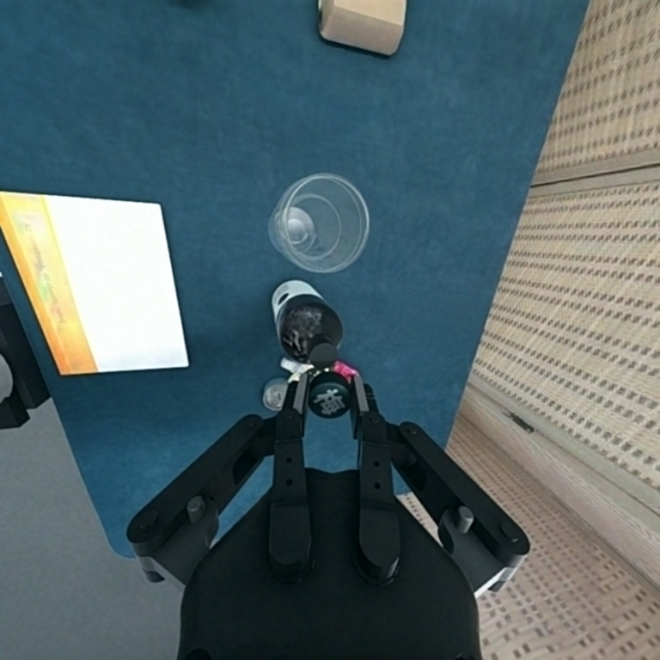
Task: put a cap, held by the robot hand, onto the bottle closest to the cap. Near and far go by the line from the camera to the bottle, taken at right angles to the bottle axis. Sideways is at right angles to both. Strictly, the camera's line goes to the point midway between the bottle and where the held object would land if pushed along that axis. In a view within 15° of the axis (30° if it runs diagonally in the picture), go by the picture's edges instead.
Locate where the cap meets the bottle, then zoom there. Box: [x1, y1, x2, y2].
[260, 320, 360, 420]
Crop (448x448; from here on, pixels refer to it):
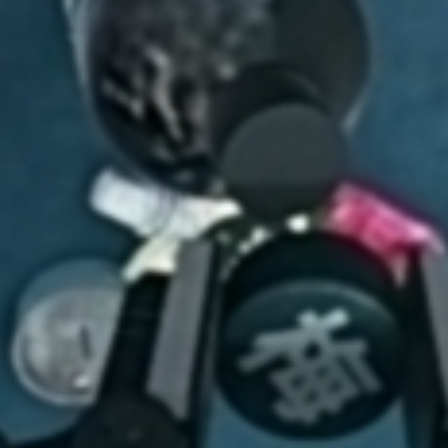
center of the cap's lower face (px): (310, 307)
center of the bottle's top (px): (285, 164)
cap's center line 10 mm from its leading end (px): (311, 345)
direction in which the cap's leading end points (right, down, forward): [-0.01, -0.36, 0.93]
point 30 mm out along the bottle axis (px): (333, 252)
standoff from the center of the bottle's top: 28.0 mm
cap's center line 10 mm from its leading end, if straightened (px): (328, 344)
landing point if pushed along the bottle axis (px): (270, 219)
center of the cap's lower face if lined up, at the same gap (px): (329, 245)
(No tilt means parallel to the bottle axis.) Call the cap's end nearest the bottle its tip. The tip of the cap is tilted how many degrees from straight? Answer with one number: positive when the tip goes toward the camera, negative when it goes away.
-6°
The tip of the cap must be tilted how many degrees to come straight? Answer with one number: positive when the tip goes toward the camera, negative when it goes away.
+6°
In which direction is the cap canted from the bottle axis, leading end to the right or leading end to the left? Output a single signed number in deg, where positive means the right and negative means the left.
14
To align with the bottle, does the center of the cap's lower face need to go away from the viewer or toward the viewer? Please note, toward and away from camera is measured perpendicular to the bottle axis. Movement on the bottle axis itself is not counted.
toward
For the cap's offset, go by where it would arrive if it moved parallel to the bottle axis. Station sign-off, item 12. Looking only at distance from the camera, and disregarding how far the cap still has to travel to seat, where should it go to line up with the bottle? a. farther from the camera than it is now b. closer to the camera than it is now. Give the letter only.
b
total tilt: 15°
